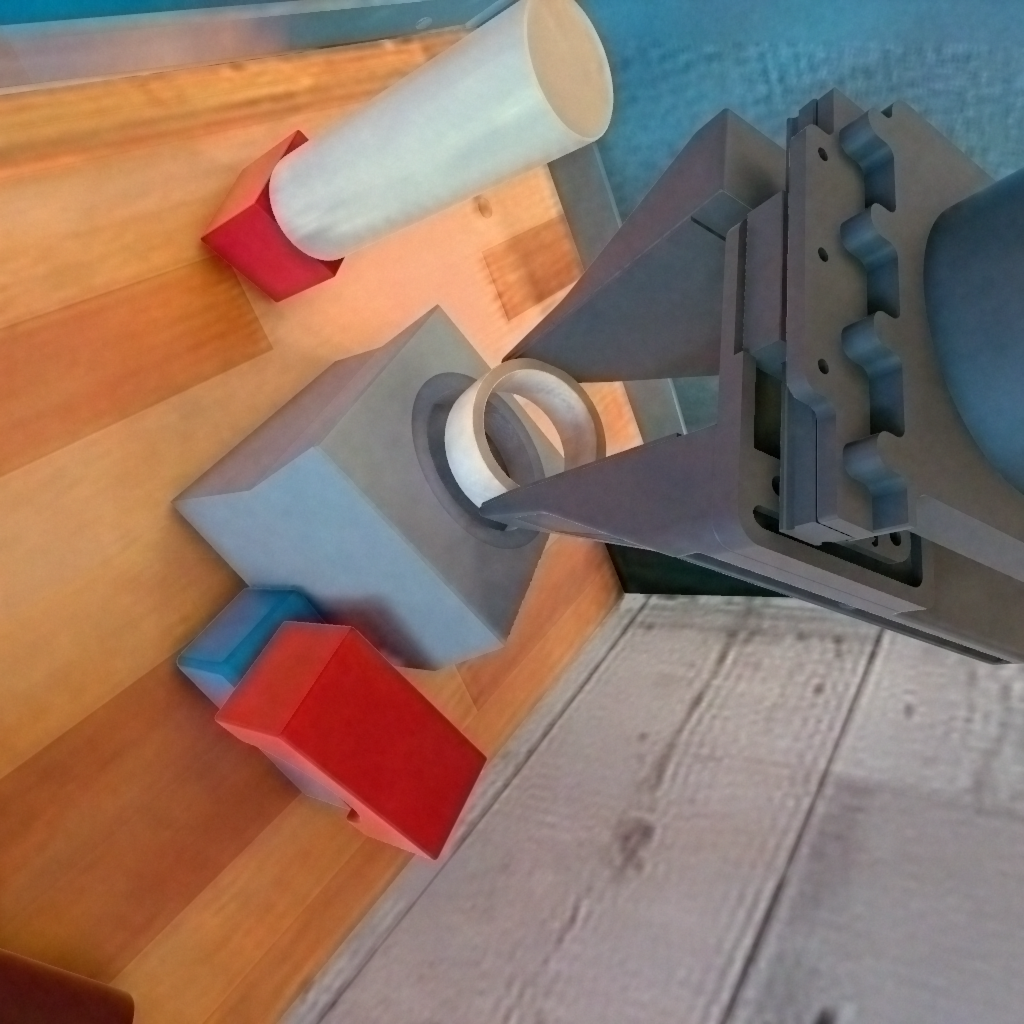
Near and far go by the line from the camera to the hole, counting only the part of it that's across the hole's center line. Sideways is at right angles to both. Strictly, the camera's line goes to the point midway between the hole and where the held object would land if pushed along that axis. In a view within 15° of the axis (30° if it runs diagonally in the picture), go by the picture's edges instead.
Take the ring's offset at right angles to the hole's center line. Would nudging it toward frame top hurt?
No
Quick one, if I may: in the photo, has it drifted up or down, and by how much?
Down, 1.7 mm
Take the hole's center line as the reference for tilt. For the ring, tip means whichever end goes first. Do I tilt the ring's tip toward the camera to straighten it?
Yes.
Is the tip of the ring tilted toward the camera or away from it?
away
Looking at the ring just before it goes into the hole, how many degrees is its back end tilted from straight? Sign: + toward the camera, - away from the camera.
+20.3°
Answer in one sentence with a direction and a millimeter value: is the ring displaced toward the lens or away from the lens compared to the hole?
It is displaced 0.7 mm toward the lens.
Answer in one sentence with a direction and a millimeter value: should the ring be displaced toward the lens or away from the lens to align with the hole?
It should be displaced 0.7 mm away from the lens.
